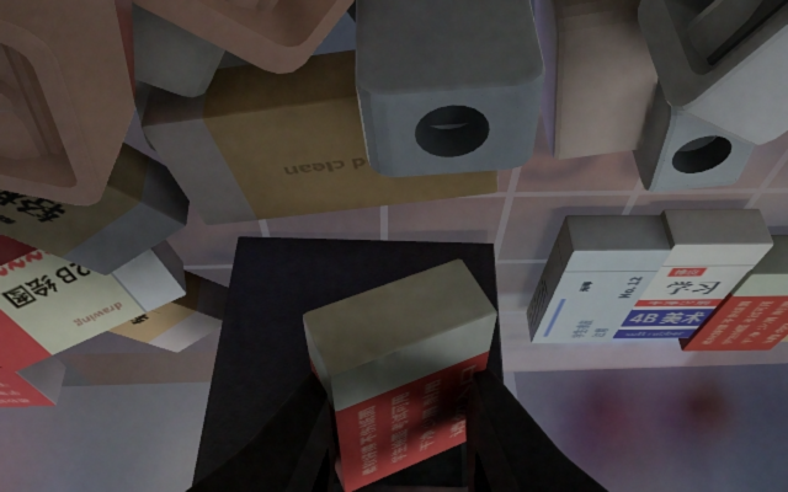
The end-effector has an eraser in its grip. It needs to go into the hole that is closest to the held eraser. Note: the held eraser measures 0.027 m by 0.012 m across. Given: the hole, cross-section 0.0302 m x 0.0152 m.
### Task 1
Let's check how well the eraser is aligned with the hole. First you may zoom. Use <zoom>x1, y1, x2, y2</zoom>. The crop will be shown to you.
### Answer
<zoom>270, 222, 540, 492</zoom>
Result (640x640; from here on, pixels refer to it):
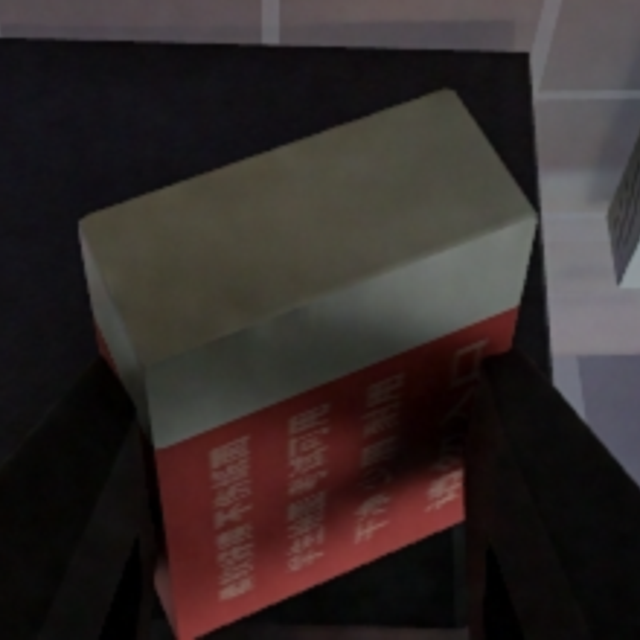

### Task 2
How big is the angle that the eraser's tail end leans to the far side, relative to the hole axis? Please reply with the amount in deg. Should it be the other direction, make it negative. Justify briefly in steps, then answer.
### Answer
If it were straight, the eraser would be seen about 18° from end-on
It's seen about 25° from end-on
Its tail end leans 25 - 18 = 7° to the far side, so its leading end points to the near side
=> 7

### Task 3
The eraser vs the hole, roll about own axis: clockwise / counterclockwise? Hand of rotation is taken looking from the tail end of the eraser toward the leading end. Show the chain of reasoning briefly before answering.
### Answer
Across its leading end, its midline runs from (152, 581) to (444, 457)
Matched to the hole, that would run from (142, 513) to (463, 521)
So it's rolled about 26° counterclockwise
=> Counterclockwise

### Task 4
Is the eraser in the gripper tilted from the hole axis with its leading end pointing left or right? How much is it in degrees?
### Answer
Right, 1°

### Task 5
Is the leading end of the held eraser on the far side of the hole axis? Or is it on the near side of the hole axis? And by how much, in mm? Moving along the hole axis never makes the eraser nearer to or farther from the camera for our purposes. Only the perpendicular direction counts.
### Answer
Far side, 0.2 mm

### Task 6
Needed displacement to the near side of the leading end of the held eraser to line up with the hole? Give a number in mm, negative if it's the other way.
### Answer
0.2

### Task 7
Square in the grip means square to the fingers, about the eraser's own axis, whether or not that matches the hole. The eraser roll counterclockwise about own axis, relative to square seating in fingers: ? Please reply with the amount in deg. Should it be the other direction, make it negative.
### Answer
26
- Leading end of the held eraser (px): (302, 517)
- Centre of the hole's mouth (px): (292, 533)
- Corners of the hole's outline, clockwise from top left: (124, 443), (464, 453), (470, 629), (109, 619)
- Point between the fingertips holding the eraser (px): (315, 398)
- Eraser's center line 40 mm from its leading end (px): (308, 250)
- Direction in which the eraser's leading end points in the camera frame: [0.00, 0.65, 0.76]
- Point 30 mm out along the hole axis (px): (297, 403)
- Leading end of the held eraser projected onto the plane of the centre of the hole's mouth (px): (301, 532)
